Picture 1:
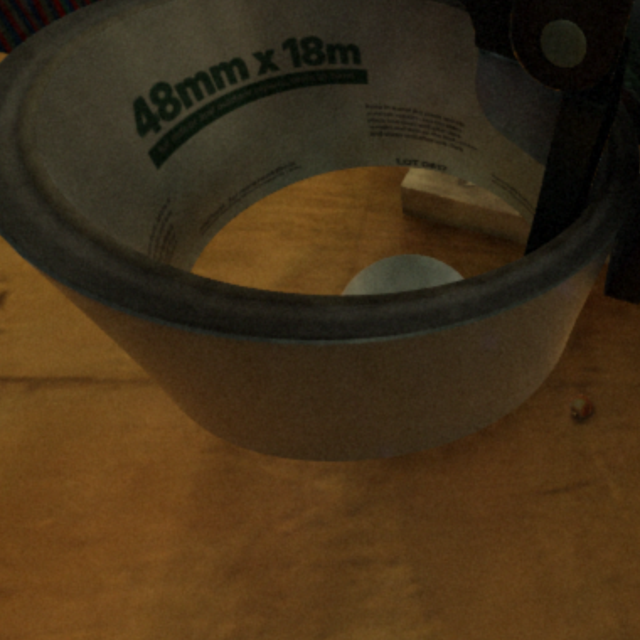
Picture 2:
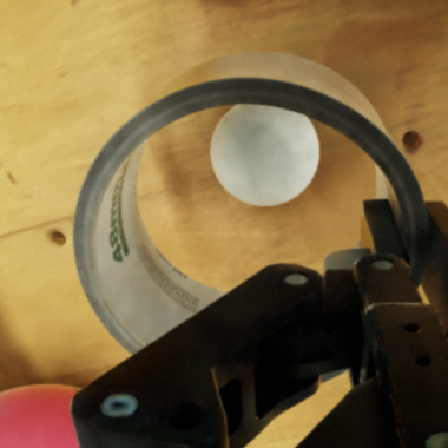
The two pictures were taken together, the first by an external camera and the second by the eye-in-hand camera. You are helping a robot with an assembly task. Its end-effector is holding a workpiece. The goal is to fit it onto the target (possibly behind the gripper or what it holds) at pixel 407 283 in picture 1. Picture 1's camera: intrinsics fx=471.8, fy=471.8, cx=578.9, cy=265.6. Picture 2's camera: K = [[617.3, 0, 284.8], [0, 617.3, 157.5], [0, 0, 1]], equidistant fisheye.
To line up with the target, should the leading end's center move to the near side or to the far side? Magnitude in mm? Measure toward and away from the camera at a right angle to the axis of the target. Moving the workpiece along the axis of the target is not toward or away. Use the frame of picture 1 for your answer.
Far side, 2.5 mm
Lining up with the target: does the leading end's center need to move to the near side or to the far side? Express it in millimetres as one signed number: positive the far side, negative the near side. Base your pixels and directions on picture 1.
2.5
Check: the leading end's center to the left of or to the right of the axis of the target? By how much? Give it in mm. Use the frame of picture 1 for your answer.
Left, 3.9 mm
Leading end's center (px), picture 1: [389, 270]
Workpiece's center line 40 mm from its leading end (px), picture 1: [375, 133]
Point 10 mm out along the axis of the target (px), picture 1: [406, 259]
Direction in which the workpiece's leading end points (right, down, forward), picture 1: [-0.24, 0.61, 0.75]
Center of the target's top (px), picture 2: [262, 167]
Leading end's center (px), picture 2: [253, 188]
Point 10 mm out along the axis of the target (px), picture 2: [260, 177]
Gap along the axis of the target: 9.5 mm
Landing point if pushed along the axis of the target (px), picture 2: [255, 179]
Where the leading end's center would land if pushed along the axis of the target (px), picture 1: [391, 292]
